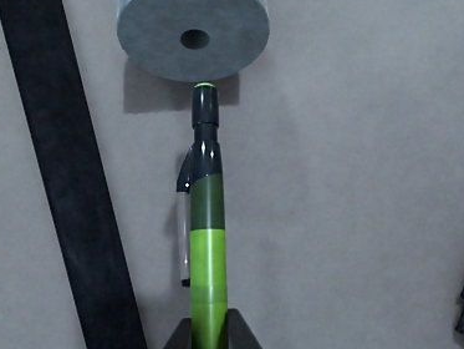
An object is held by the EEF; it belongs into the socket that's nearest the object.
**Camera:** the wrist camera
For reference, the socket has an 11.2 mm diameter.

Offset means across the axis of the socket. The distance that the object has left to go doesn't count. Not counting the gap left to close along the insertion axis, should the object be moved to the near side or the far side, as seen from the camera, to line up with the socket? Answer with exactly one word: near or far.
near

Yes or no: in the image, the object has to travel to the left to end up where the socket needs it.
Yes

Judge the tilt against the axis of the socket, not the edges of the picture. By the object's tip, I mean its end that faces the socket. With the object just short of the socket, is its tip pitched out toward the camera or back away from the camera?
Out toward the camera

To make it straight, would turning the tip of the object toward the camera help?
No

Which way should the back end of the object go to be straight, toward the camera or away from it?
Toward the camera, by 3.0°.

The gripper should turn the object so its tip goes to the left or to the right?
So the tip goes to the left.
